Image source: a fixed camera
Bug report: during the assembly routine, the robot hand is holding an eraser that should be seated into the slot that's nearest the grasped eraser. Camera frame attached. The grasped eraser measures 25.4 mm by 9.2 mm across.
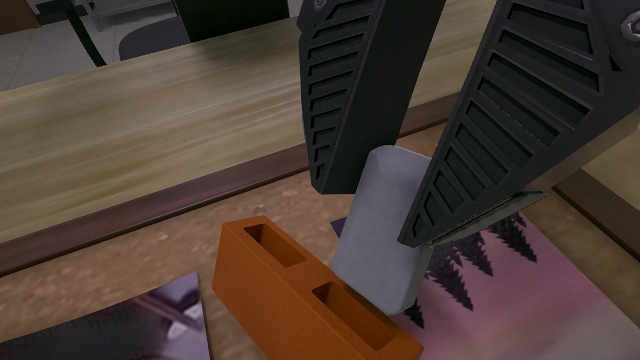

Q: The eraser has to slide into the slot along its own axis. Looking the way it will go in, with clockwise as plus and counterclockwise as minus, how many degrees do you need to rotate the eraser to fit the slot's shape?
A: -2.1°
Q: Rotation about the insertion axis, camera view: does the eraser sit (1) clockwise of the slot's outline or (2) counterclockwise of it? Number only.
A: 1
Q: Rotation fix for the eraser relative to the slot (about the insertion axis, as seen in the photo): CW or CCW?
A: CCW
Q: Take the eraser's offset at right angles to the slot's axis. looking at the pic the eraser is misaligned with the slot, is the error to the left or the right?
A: to the right
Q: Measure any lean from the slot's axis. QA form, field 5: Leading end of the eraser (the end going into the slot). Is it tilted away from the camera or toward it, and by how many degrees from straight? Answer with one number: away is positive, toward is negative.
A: -5.7°
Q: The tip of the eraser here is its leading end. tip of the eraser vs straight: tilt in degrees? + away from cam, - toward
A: -5.7°
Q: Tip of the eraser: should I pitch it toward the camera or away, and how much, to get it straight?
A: Away, 5.7°
